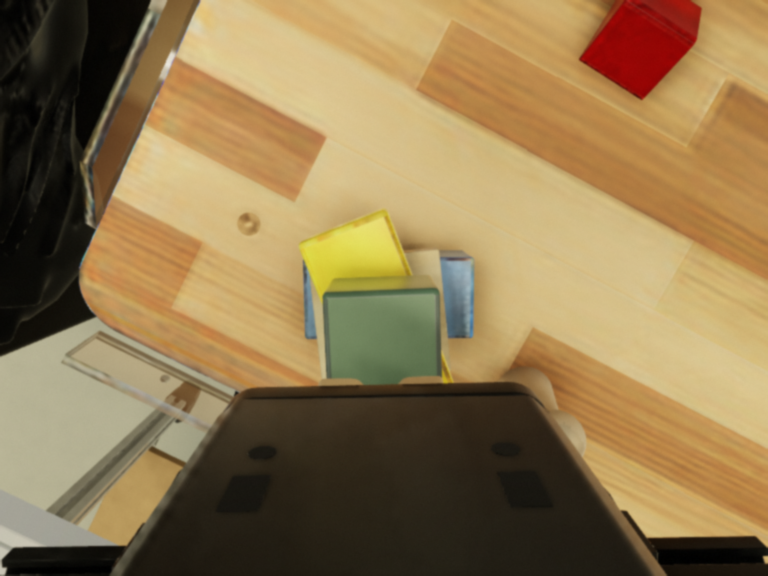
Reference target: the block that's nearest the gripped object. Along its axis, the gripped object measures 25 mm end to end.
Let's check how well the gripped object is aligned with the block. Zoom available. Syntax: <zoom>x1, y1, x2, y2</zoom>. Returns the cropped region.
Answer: <zoom>170, 210, 470, 510</zoom>
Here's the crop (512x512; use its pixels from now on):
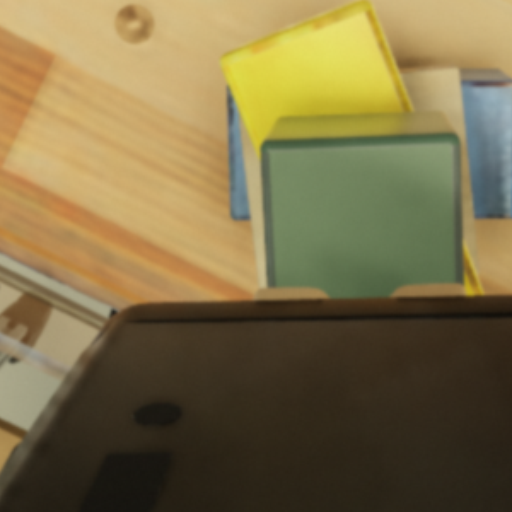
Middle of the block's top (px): (363, 234)
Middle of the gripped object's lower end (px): (362, 374)
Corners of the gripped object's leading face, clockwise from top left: (253, 286), (465, 281), (463, 457), (264, 461)
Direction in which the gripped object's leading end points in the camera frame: [-0.01, -0.36, 0.93]
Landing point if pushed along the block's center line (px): (363, 298)
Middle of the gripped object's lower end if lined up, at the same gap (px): (362, 296)

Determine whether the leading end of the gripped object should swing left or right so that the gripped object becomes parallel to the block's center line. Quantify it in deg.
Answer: Right, 1 deg

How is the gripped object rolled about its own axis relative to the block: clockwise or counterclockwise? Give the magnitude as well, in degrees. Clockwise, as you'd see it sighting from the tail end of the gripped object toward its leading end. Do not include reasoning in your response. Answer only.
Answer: Clockwise, 1 deg

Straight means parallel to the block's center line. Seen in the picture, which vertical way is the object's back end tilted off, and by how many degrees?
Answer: Down, 13°

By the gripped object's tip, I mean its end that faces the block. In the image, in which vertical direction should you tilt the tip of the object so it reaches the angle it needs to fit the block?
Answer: Down

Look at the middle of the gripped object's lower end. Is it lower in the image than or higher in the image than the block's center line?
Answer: Lower

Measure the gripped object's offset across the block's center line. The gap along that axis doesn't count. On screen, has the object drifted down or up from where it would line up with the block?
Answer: Down
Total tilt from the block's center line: 13 deg
